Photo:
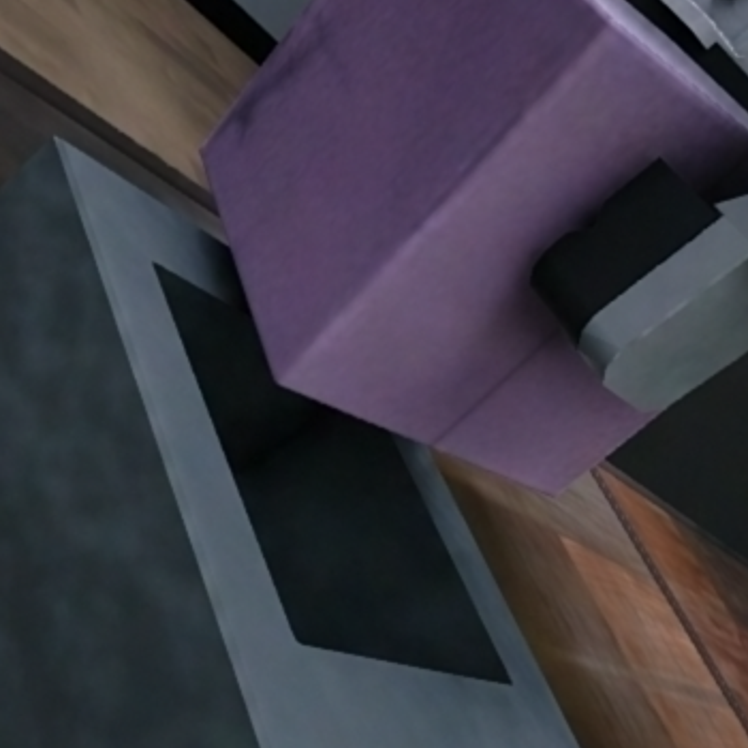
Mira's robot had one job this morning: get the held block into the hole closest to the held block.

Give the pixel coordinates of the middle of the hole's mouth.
(339, 481)
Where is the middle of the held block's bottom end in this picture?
(370, 321)
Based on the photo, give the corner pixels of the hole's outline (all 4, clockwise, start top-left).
(150, 259), (366, 383), (514, 686), (295, 644)
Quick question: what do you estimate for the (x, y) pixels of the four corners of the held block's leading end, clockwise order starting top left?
(196, 150), (435, 278), (554, 501), (272, 386)
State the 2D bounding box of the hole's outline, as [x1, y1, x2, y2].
[150, 259, 514, 686]
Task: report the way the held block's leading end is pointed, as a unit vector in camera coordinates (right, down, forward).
[-0.57, 0.64, 0.51]
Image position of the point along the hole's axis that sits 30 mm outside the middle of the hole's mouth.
(547, 342)
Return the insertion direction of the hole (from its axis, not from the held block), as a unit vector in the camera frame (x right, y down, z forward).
[-0.73, 0.55, 0.40]
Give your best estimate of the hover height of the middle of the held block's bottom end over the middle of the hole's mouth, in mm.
10
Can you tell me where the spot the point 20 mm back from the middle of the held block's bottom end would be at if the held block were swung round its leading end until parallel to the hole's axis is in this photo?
(490, 232)
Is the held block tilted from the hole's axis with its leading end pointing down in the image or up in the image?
Down
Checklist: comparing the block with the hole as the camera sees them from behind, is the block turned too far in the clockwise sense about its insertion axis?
Yes
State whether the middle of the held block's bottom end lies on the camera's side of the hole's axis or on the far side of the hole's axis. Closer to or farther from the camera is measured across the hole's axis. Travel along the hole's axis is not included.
Far side
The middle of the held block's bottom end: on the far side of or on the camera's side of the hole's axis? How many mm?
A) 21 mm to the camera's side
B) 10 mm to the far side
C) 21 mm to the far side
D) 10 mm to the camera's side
C
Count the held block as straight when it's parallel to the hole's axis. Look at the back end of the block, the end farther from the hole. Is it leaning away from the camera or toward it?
Toward it
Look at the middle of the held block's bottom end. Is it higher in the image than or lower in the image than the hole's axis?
Higher
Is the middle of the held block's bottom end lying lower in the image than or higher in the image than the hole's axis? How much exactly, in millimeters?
15 mm higher
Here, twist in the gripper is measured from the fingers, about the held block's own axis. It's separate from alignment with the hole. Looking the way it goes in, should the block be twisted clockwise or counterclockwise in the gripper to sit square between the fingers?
It should be twisted counterclockwise in the gripper.
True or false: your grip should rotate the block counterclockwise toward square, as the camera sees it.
True
